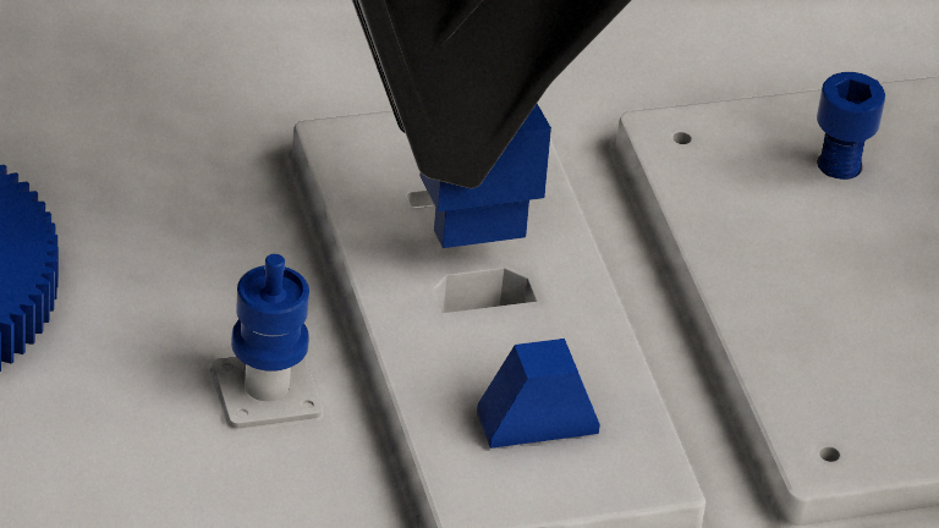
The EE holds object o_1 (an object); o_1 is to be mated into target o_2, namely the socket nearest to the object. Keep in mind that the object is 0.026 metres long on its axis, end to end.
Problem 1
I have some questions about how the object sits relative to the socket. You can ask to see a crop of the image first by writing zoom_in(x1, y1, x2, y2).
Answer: zoom_in(380, 200, 580, 400)
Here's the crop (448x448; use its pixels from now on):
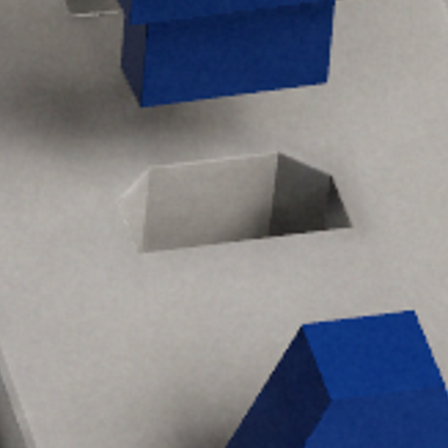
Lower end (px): (220, 68)
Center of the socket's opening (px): (230, 198)
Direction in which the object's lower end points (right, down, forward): [-0.07, 0.80, 0.59]
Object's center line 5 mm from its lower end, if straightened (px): (225, 24)
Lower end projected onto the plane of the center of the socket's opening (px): (212, 142)
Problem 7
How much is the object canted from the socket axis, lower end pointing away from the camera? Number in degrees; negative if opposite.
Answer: -6
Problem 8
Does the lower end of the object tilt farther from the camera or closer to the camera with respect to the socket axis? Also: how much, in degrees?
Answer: Closer, 6°
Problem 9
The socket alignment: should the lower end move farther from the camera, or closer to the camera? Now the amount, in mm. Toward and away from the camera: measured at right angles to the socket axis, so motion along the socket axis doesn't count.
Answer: Closer, 7 mm
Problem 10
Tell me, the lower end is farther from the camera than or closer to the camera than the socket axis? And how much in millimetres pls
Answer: Farther, 7 mm
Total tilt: 6°
